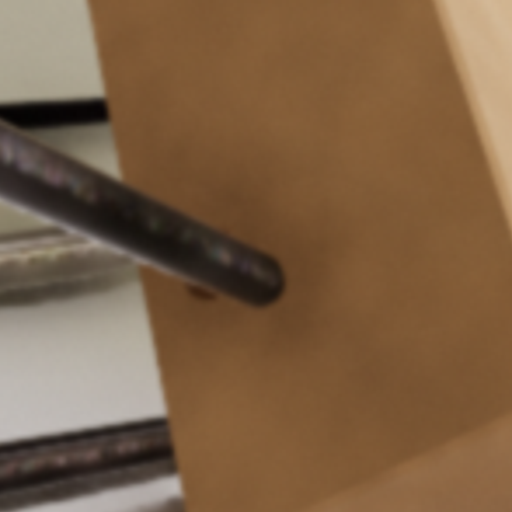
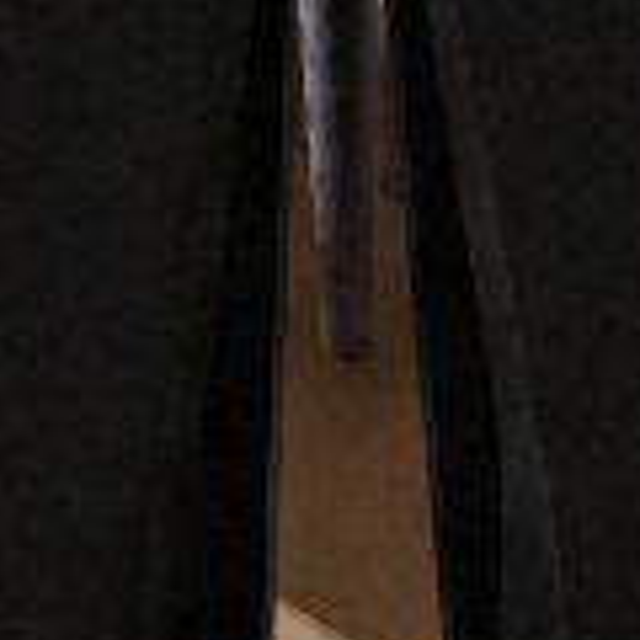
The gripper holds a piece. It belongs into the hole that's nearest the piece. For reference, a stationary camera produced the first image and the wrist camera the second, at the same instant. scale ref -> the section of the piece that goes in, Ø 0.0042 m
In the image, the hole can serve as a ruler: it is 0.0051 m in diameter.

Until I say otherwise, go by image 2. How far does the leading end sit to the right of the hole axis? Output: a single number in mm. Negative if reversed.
-6.2
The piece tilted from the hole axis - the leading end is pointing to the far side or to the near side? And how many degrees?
Far side, 0.4°
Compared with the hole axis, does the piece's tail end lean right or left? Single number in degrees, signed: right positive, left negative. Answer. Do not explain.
-1.0
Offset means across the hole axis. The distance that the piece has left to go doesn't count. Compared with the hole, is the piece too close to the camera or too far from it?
Too close
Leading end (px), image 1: (272, 286)
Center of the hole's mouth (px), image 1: (210, 263)
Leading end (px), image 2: (349, 346)
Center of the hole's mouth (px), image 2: (440, 321)
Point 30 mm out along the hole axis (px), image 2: (454, 142)
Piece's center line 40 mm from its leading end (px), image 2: (343, 103)
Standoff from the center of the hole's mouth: 1.0 mm
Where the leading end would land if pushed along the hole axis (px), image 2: (349, 351)
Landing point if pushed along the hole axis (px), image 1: (281, 291)
